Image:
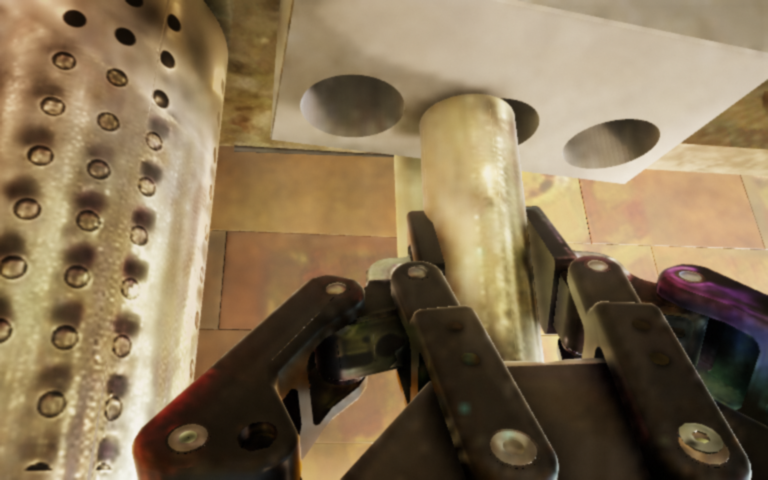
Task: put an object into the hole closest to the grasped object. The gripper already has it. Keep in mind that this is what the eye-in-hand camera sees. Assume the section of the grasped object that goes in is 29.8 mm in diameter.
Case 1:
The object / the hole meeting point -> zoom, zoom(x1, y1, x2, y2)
zoom(200, 0, 630, 430)
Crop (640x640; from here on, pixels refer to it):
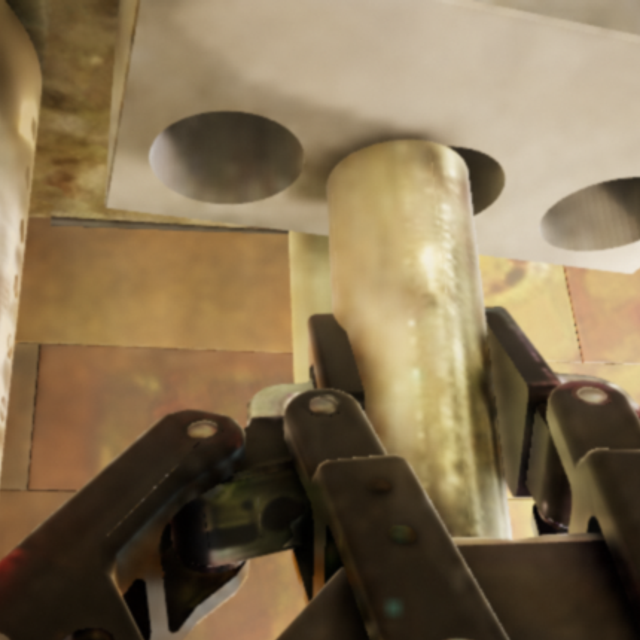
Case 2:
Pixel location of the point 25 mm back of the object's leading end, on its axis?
[405, 285]
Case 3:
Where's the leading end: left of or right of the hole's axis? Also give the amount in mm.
7 mm left
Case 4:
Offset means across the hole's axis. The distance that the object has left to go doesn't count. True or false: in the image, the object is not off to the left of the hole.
False
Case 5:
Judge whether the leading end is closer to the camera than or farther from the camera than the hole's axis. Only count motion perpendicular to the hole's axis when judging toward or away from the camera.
closer
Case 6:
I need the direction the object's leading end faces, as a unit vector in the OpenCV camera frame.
[-0.02, -0.93, 0.37]
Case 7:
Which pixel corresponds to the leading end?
[396, 179]
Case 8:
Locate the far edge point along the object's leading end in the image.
[401, 215]
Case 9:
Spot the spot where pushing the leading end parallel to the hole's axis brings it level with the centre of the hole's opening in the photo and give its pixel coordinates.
[395, 176]
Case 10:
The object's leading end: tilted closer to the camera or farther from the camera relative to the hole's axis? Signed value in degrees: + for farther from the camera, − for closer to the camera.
-1
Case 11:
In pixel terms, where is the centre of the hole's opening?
[430, 191]
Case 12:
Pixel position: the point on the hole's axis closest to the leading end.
[431, 194]
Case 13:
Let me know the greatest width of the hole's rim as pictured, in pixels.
148
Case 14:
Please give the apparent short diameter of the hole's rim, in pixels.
80
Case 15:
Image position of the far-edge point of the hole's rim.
[433, 228]
